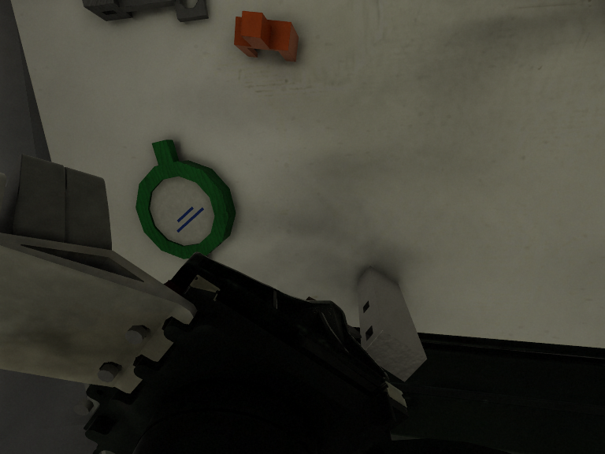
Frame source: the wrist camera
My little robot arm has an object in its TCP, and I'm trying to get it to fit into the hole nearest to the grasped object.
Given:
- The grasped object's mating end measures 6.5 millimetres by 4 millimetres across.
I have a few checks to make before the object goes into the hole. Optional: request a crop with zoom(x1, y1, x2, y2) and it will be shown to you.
zoom(320, 290, 420, 390)
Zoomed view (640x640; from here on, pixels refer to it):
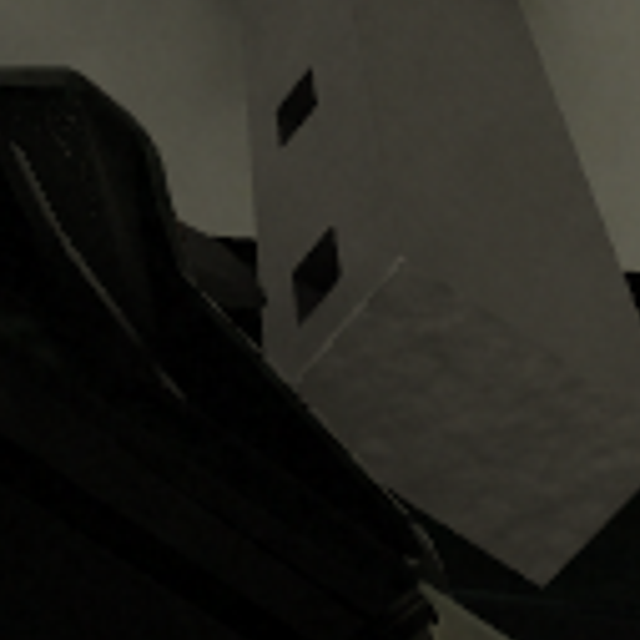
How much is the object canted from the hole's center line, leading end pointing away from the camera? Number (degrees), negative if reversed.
+22.5
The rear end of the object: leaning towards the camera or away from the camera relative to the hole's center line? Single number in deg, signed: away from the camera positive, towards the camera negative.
-22.5
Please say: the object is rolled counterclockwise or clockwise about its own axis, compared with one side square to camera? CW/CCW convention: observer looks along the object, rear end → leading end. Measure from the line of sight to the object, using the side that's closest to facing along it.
clockwise
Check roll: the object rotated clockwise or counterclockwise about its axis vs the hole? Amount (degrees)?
Hard to tell from this view: probably between 28.0 deg clockwise and 14.0 deg counterclockwise. A closer look or another angle would help.
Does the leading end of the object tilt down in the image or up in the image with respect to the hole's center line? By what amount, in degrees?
4.7 deg up
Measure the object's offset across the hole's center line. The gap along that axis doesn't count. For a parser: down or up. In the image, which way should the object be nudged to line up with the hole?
up
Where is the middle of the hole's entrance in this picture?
[316, 275]
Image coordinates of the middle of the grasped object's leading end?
[261, 294]
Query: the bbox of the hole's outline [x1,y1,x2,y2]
[292, 222, 341, 329]
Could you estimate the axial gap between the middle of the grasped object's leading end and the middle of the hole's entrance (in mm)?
5
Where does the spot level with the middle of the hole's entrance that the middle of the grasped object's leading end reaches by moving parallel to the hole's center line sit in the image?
[297, 317]
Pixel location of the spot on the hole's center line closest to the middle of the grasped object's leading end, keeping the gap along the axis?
[280, 252]
